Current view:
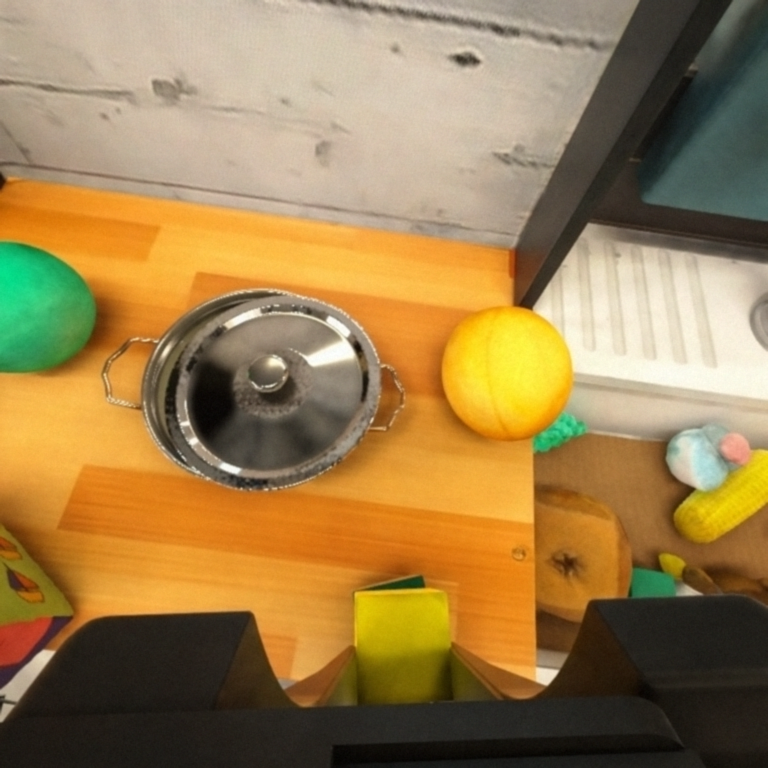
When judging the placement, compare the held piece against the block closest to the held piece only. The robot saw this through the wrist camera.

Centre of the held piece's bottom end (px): (395,634)
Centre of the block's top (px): (395,623)
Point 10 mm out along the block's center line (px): (398,626)
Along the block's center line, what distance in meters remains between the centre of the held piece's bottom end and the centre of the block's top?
Can't tell exactly when looking along the axis: probably 0.003 to 0.023 m. A side view would settle it.
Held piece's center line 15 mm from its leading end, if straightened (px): (399,639)
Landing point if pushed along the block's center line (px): (393,632)
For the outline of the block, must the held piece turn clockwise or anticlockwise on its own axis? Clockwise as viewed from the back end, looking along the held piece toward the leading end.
Anticlockwise
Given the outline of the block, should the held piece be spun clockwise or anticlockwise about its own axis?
Anticlockwise
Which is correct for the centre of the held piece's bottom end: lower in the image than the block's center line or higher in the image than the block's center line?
Lower
